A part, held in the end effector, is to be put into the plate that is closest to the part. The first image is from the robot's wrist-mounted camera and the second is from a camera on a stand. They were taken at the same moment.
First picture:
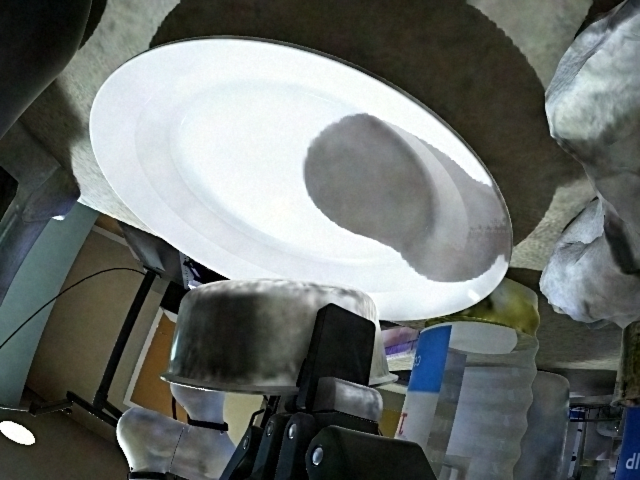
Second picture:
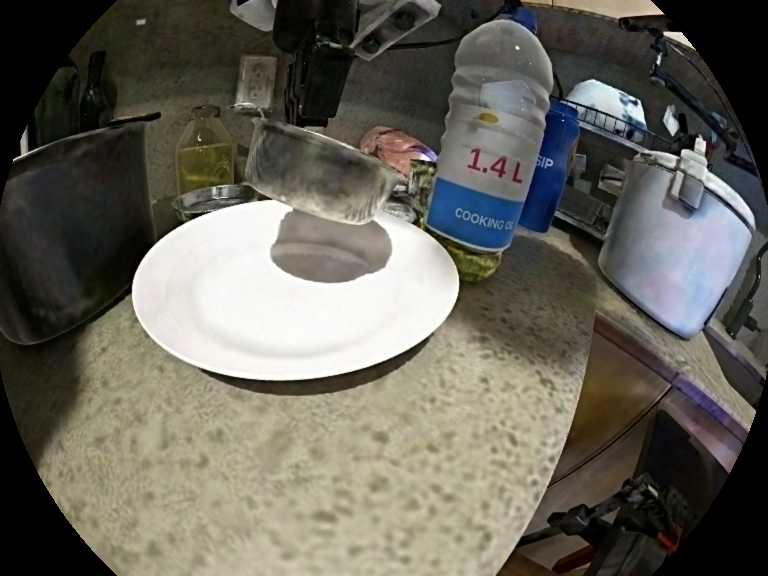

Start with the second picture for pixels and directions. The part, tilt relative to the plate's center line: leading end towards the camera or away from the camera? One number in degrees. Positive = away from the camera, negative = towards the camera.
-7

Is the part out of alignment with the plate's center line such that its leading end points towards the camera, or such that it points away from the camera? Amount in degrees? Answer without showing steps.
towards, 7°

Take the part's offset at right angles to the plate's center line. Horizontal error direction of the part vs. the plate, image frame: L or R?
R

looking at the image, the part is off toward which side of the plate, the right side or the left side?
the right side

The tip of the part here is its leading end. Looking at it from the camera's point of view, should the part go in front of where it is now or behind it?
front

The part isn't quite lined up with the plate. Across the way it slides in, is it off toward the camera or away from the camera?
away
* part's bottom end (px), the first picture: [277, 296]
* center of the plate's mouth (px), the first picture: [276, 240]
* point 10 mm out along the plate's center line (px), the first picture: [269, 257]
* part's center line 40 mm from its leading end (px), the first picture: [277, 377]
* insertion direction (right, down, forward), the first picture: [0.29, -0.85, 0.43]
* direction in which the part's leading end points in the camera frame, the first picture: [-0.02, -0.94, 0.34]
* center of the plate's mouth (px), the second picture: [293, 242]
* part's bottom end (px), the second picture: [306, 201]
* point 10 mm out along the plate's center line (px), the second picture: [293, 229]
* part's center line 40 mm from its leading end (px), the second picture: [328, 147]
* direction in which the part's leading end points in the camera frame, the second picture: [-0.41, 0.85, 0.33]
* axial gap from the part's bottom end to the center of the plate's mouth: 28.6 mm
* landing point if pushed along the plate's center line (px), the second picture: [304, 238]
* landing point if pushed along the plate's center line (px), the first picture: [295, 246]

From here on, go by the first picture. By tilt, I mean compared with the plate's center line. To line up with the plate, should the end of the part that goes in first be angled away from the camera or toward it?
away

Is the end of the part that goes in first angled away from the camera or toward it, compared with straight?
toward
